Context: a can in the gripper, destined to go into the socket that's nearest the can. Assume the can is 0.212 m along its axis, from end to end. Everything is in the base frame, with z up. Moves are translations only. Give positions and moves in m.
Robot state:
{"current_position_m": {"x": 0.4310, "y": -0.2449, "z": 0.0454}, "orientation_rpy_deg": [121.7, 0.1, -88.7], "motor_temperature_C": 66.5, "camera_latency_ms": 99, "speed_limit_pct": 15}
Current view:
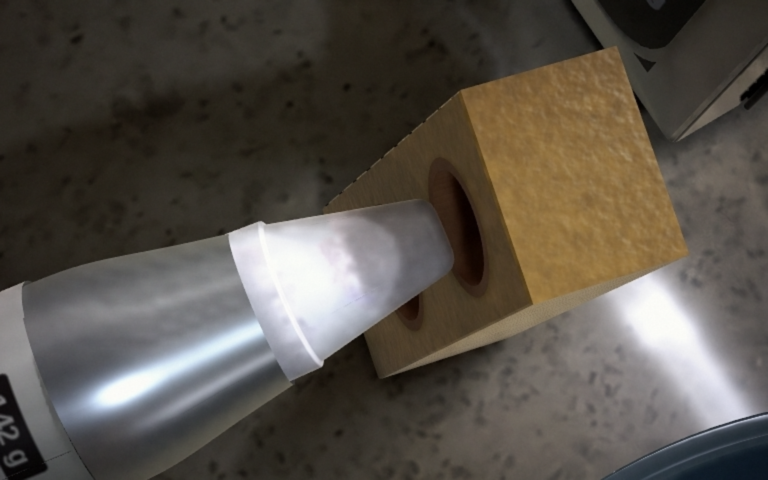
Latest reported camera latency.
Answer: 99 ms
